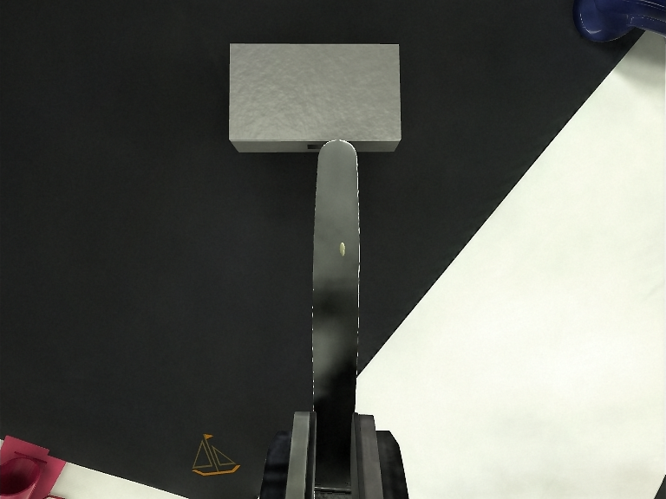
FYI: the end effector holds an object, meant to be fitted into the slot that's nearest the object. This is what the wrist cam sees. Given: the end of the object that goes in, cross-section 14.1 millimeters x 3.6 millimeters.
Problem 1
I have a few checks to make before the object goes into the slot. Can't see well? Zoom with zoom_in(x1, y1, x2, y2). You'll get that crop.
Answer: zoom_in(230, 90, 440, 300)
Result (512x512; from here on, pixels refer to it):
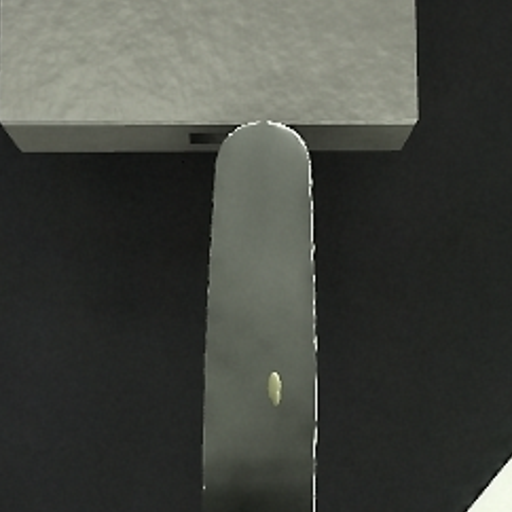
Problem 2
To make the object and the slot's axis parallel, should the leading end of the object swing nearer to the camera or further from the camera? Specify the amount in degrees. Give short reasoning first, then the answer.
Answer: If it were straight, the object would be seen about 69° from end-on
It's seen about 75° from end-on
Its back end leans 75 - 69 = 6° further from the camera, so its leading end points nearer to the camera
Answer: Further, 6°
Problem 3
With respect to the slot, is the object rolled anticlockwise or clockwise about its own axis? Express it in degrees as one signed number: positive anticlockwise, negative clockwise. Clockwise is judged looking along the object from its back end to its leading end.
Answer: 6
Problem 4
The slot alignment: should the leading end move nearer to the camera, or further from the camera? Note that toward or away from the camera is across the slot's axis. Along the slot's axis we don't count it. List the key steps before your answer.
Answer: Leading end at (264, 125), slot at (242, 138)
Gap along the axis ≈ 1.2 mm
Pushed straight in, it lands at (264, 116)
Its miss has a component of 21.4 px nearer to the camera
Scale that way ≈ 2.71 px/mm
Offset = 21.4 / 2.71 = 7.9 mm
Answer: Further
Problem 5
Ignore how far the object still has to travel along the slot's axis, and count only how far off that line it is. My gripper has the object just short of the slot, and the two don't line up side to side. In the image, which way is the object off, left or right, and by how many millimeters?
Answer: Right, 2.9 mm
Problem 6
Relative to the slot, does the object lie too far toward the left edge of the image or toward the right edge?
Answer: It lies too far toward the right edge.
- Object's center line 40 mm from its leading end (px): (261, 430)
